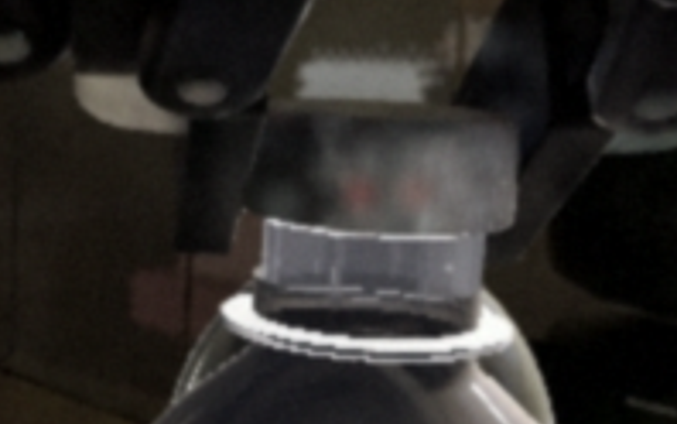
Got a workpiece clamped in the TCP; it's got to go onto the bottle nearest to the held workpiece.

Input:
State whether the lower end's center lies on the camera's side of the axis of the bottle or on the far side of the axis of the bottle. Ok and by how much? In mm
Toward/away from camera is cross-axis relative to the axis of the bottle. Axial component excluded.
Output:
Unclear from this view: somewhere between 4.0 mm to the camera's side and 8.0 mm to the far side. I'd look again from closer, or from another side.
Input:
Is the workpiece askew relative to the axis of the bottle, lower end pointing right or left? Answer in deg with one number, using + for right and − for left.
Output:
-1
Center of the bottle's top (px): (371, 220)
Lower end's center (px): (371, 212)
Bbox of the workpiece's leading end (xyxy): [235, 192, 512, 237]
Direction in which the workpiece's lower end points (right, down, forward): [-0.04, 0.97, 0.25]
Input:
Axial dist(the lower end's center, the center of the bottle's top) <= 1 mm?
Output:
Yes
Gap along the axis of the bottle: 0.9 mm
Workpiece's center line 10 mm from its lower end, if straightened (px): (378, 121)
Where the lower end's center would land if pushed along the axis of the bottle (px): (370, 220)
